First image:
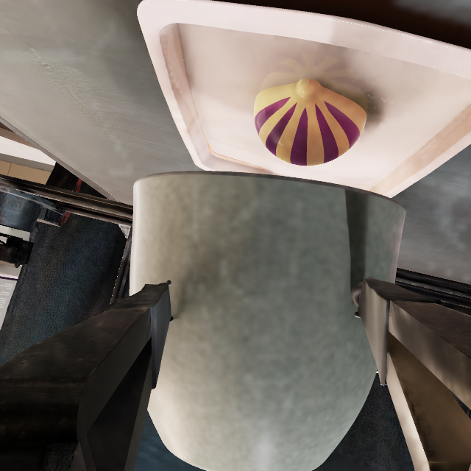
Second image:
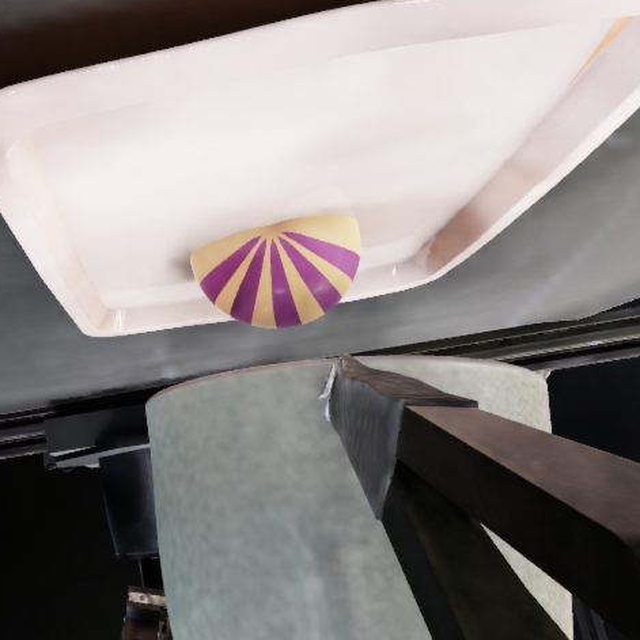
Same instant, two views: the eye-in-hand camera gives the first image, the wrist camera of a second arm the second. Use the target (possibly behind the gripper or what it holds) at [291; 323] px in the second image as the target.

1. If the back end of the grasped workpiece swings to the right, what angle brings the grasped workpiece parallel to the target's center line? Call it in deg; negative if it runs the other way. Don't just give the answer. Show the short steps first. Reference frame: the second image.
Leading end at (335, 398)
50 mm back along its center line: (353, 562)
If it were straight, that would be at (374, 559)
The difference has a component of 20.6 px to the left
At about 3.35 px/mm, that's 20.6 / 3.35 = 6.1 mm
Its back end leans asin(6.1 / 50) = 7° that way, so its leading end points to the right
=> 7

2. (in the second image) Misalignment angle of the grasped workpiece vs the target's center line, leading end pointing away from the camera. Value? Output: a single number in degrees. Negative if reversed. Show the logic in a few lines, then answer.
If it were straight, the grasped workpiece would be seen about 85° from end-on
It's seen about 80° from end-on
Its back end leans 85 - 80 = 5° nearer to the camera, so its leading end points further from the camera
=> 5

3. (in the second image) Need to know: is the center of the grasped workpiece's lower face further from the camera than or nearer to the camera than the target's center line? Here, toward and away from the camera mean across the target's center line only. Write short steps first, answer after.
The second image: leading end at (335, 398), target at (291, 323)
The first image: leading end at (266, 200), target at (297, 161)
Let g be the gap along the axis, d the offset away from the second image's camera, and s the offset to the right in the second image
s ≈ 8.5 mm
In the second image it looks 26.6 mm out along the axis: 0.98 g + 0.18 d = 26.6
In the first image it looks 20.9 mm out along the axis: 0.95 g - 0.32 d + 0.04 s = 20.9
Solving: g = 25.2 mm, d = 10.6 mm
=> Further

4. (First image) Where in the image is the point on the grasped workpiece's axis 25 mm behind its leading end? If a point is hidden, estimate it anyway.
(261, 252)

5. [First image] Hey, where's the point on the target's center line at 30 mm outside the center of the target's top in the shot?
(283, 218)

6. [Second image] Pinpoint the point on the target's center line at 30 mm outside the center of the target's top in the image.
(312, 415)

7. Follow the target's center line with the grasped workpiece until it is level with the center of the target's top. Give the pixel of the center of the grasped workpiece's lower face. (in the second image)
(318, 324)

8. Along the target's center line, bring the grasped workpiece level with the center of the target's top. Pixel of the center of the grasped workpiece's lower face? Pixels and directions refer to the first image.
(278, 151)

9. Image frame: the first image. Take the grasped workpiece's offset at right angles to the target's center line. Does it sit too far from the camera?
No.

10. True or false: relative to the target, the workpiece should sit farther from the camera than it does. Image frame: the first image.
True

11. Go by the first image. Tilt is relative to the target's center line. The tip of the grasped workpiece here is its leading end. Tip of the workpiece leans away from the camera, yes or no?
No

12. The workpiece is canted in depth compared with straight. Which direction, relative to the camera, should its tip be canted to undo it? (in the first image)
Away from the camera
